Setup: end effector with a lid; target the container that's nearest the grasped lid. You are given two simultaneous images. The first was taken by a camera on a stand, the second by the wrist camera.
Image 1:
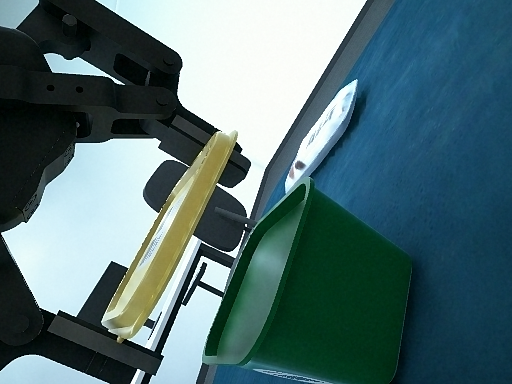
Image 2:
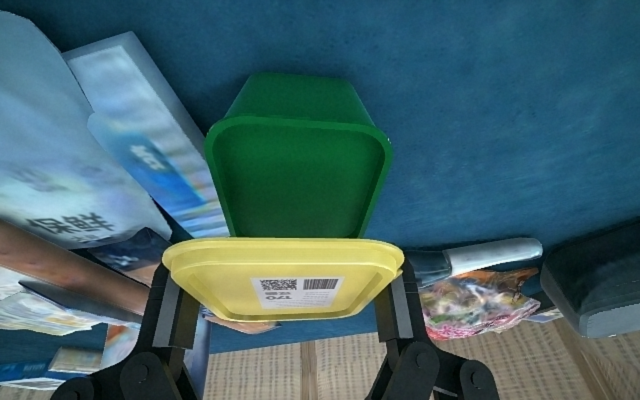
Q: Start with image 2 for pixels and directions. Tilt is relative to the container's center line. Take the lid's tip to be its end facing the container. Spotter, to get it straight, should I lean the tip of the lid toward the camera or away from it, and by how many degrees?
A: Away from the camera, 8°
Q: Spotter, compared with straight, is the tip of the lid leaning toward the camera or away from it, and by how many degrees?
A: Toward the camera, 8°
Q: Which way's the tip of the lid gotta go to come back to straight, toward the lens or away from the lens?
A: Away
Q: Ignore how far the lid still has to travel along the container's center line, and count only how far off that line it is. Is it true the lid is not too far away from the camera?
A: No
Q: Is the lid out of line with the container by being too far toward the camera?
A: No
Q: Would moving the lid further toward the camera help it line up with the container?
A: Yes
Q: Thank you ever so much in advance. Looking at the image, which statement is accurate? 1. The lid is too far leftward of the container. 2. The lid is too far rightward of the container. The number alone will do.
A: 1
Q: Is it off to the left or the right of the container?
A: left
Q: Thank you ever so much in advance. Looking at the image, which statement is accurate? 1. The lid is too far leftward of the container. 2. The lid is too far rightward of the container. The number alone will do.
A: 1
